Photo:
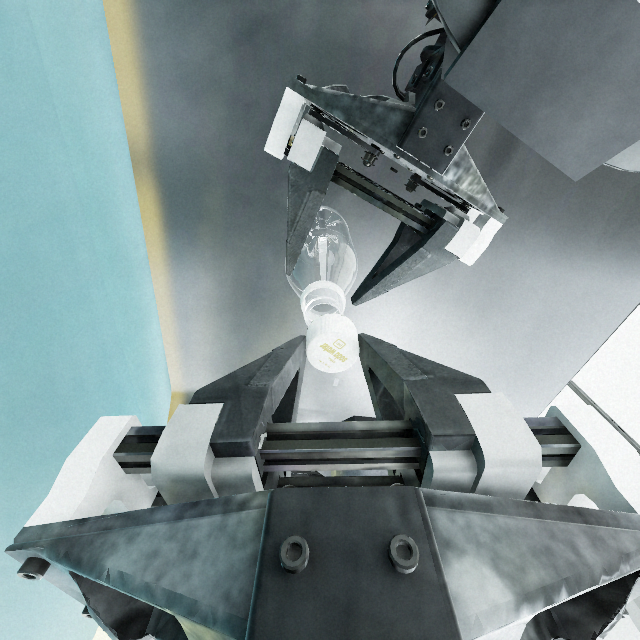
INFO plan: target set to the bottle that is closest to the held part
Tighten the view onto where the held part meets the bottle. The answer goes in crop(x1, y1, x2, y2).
crop(280, 280, 380, 380)
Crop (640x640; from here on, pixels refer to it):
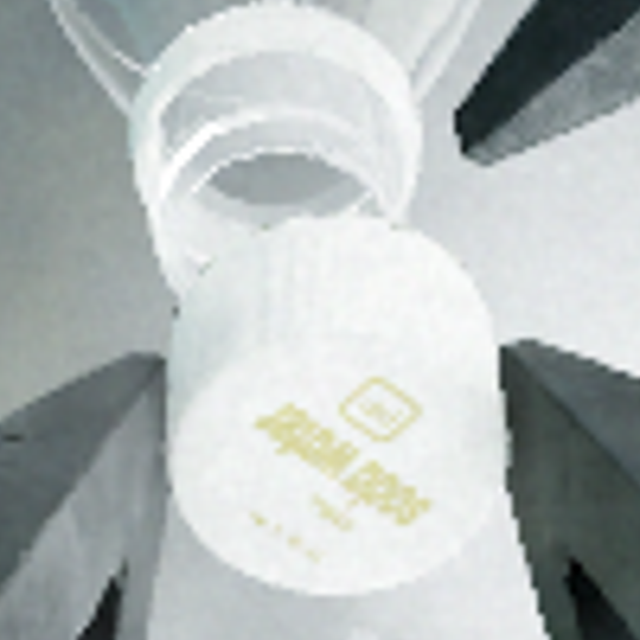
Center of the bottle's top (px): (280, 245)
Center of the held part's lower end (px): (331, 349)
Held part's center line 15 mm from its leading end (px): (336, 447)
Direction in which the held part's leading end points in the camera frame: [0.01, -0.53, 0.85]
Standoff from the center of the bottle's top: 14.8 mm
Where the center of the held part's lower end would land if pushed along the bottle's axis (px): (324, 262)
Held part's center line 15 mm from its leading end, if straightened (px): (339, 450)

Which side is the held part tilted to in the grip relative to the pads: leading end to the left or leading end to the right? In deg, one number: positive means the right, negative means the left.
0

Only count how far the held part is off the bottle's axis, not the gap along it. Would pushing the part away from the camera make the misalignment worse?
Yes

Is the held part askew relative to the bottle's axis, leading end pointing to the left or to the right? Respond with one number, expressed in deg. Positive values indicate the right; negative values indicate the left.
1
